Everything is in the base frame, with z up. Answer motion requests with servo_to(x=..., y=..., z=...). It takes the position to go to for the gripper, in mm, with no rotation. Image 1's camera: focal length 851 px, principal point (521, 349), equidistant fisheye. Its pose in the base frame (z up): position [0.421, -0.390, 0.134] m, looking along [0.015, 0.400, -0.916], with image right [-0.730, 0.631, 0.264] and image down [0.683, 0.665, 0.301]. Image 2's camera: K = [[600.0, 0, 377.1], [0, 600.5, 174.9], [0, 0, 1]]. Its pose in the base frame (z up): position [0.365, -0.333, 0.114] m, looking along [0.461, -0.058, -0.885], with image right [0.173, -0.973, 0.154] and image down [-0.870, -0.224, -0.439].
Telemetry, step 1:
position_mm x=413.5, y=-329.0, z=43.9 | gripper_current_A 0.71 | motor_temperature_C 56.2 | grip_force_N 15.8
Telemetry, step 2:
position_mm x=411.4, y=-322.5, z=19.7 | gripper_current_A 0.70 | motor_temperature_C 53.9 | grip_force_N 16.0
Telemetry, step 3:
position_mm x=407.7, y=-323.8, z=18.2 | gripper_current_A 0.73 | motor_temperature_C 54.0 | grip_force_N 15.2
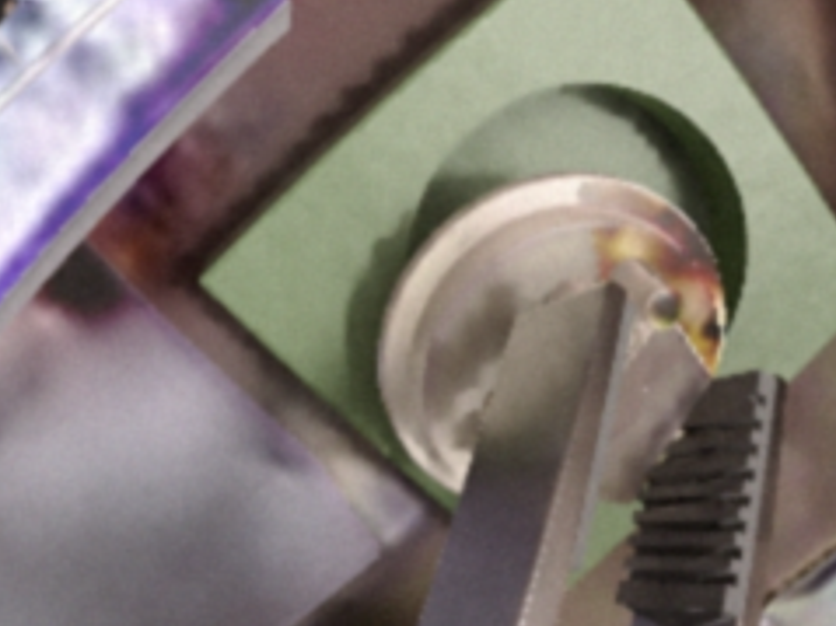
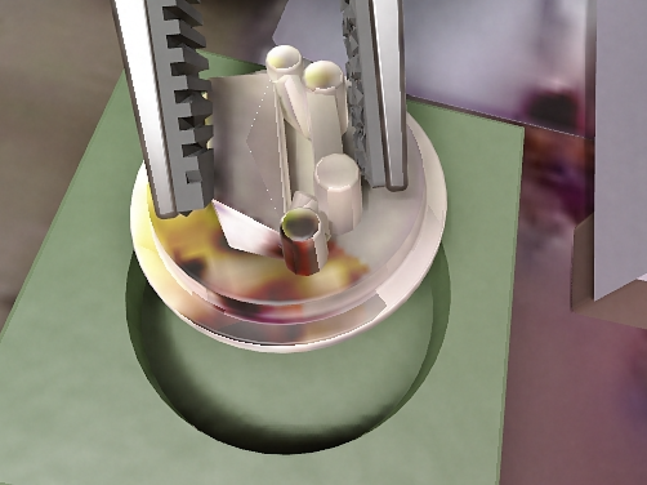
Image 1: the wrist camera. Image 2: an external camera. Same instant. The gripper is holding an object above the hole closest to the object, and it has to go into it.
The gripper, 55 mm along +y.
servo_to(x=407.7, y=-268.8, z=18.2)
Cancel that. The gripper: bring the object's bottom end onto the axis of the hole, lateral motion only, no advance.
servo_to(x=392.6, y=-328.2, z=18.2)
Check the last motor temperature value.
54.0 C
